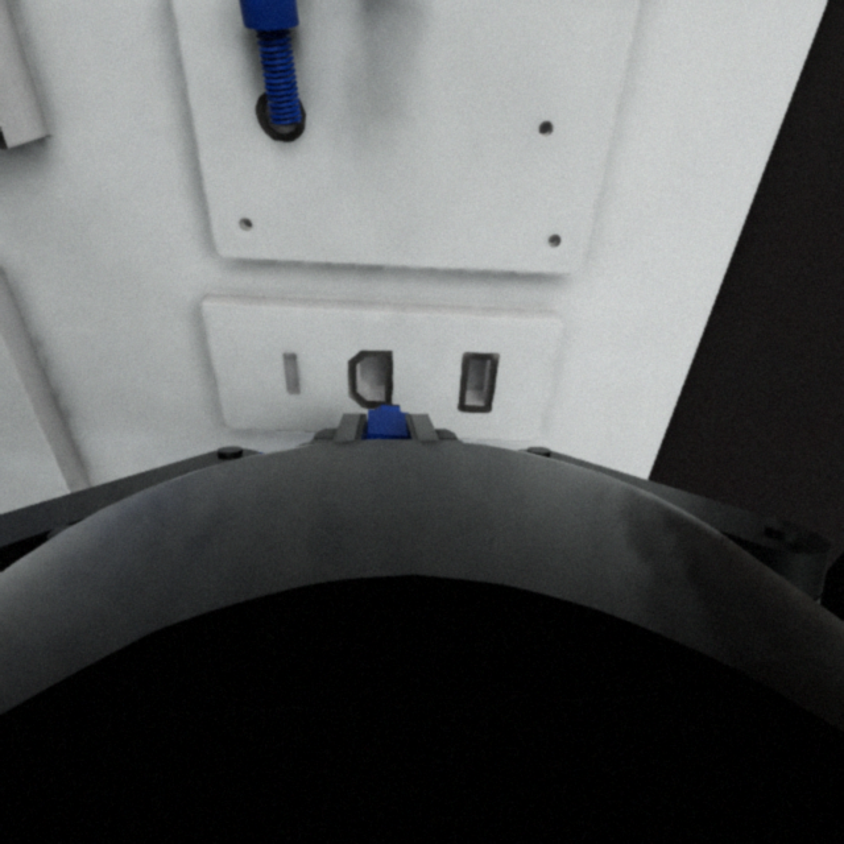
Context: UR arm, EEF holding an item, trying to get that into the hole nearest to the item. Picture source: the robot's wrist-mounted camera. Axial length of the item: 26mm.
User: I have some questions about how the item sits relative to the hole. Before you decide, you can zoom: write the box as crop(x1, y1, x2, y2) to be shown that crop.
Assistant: crop(320, 330, 460, 470)
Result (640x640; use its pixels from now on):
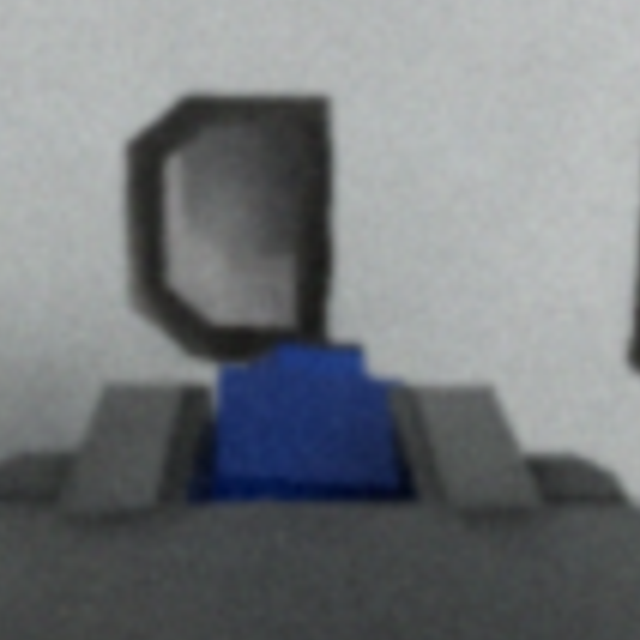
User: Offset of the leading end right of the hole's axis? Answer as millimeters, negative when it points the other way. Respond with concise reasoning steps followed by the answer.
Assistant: Leading end at (296, 445), hole at (230, 230)
Gap along the axis ≈ 21.0 mm
Pushed straight in, it lands at (315, 282)
Its miss has a component of 91.5 px right
Scale that way ≈ 13.19 px/mm
Offset = 91.5 / 13.19 = 6.9 mm
Answer: 6.9
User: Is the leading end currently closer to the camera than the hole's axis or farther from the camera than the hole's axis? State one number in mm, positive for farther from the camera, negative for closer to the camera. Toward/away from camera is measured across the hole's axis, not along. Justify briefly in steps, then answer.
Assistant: Leading end at (296, 445), hole at (230, 230)
Gap along the axis ≈ 21.0 mm
Pushed straight in, it lands at (315, 282)
Its miss has a component of 39.5 px farther from the camera
Scale that way ≈ 11.06 px/mm
Offset = 39.5 / 11.06 = 3.6 mm
Answer: 3.6
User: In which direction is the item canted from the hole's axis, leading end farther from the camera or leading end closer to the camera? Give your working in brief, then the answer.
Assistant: Leading end at (296, 445)
10 mm back along its center line: (296, 511)
If it were straight, that would be at (285, 535)
The difference has a component of 23.2 px closer to the camera
At about 11.72 px/mm, that's 23.2 / 11.72 = 2.0 mm
Its tail end leans asin(2.0 / 10) = 12° that way, so its leading end points farther from the camera
Answer: Farther
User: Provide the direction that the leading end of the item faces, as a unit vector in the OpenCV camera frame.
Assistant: [-0.06, -0.43, 0.90]
